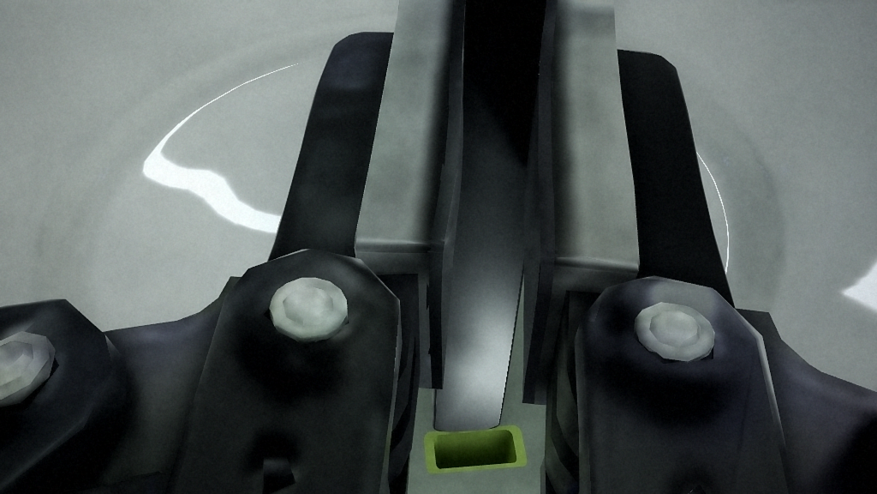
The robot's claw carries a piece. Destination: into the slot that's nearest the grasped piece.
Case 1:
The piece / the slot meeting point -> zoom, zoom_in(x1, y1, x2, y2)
zoom_in(210, 124, 580, 494)
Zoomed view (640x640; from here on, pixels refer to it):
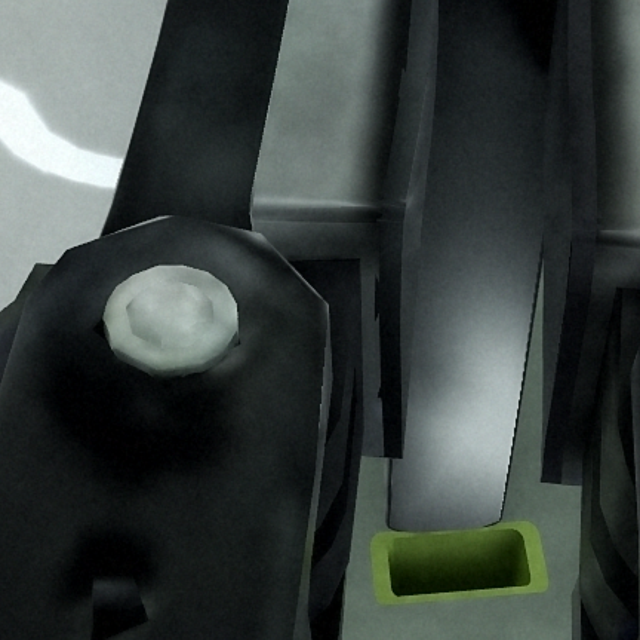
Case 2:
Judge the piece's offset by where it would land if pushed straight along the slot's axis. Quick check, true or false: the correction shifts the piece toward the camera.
False
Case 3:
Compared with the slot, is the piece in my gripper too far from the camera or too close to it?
It's too close to the camera.
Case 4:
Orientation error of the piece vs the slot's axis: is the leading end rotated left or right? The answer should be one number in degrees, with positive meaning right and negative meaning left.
-0.9
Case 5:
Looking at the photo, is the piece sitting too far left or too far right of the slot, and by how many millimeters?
Too far left, 2 mm
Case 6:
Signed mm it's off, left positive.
2 mm
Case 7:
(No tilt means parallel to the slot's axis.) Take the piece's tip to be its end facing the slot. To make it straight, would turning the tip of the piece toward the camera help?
No
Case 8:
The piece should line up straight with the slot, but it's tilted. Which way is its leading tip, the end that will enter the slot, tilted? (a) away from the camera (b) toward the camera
b
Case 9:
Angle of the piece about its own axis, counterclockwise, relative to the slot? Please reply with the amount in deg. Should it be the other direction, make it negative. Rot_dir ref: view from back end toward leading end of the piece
-0.2
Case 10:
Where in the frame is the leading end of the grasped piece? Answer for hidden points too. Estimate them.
(442, 517)
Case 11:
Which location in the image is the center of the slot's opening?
(458, 561)
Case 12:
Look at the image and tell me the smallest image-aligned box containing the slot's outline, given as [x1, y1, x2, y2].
[386, 527, 532, 597]
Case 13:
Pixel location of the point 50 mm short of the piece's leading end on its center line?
(482, 90)
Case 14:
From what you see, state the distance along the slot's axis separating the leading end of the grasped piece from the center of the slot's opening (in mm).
24 mm
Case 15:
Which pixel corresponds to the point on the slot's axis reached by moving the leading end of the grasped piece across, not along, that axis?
(468, 438)
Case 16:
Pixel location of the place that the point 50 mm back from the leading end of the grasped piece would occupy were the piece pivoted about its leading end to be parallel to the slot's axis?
(467, 120)
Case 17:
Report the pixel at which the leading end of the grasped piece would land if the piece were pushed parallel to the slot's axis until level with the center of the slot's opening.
(434, 637)
